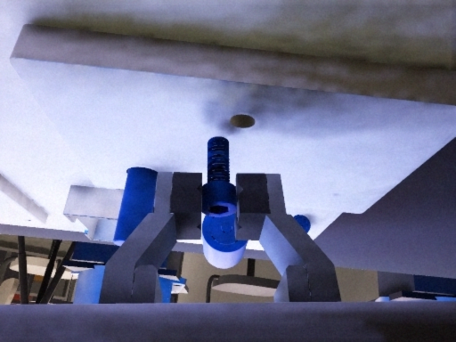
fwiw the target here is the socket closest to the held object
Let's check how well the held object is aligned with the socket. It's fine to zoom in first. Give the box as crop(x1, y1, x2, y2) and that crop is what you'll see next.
crop(170, 100, 290, 220)
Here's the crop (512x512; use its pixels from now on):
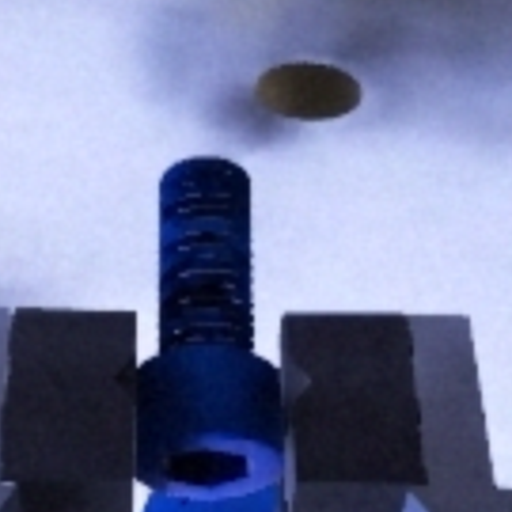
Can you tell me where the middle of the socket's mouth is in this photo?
(308, 93)
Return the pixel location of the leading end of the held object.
(204, 179)
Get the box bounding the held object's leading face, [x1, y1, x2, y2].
[158, 151, 251, 205]
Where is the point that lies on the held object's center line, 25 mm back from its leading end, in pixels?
(206, 435)
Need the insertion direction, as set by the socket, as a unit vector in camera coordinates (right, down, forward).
[0.09, -0.91, 0.42]
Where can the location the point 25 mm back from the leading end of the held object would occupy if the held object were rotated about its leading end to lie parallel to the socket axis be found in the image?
(174, 447)
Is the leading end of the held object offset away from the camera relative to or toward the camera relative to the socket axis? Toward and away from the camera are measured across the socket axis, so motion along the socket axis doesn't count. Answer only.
away
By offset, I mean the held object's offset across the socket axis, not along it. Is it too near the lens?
No
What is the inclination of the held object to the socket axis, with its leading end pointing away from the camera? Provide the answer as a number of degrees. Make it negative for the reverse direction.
7
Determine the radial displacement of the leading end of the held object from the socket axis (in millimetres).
11.5 mm
